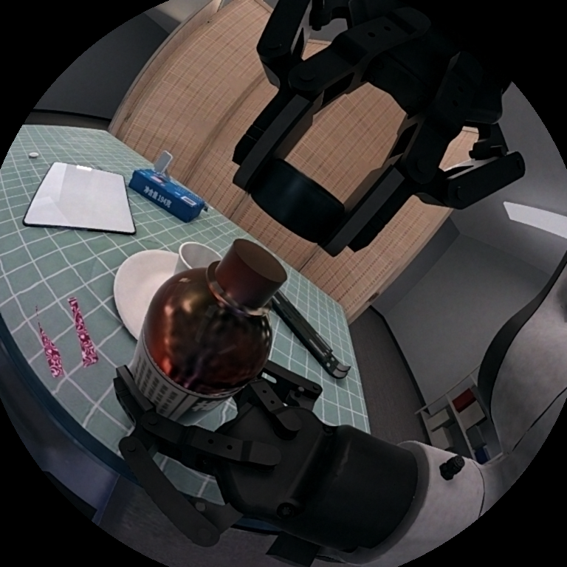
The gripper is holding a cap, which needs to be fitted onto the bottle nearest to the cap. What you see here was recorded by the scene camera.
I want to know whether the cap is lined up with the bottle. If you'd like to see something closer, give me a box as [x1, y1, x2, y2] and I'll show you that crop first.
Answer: [190, 160, 360, 330]
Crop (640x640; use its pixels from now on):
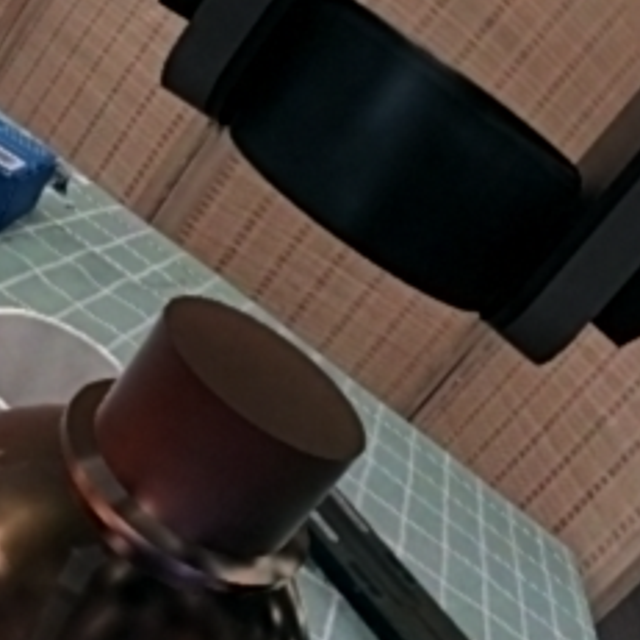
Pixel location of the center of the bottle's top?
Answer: (269, 372)
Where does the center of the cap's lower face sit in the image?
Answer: (360, 212)
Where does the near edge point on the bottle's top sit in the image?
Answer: (240, 414)
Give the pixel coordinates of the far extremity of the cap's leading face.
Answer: (377, 194)
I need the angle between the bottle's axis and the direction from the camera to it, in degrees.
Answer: 69
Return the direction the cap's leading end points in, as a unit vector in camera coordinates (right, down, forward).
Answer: [-0.58, 0.69, 0.43]
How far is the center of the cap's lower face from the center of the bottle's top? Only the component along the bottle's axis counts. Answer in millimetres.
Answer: 18.1 mm
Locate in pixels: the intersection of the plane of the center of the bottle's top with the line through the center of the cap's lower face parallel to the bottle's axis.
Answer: (254, 351)
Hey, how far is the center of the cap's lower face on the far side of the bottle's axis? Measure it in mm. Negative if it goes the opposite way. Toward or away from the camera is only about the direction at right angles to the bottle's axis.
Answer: +2.2
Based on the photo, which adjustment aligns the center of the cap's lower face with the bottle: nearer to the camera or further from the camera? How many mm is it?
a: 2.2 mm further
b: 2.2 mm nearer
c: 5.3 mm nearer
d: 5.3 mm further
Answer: b
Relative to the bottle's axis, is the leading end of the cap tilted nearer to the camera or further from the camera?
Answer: further
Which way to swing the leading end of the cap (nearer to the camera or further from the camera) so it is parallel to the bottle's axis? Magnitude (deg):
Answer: 3° nearer
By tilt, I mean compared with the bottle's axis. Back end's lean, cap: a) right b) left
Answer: b
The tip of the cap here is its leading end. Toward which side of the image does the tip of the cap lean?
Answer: Right
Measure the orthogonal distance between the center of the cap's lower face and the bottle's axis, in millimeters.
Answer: 3.4
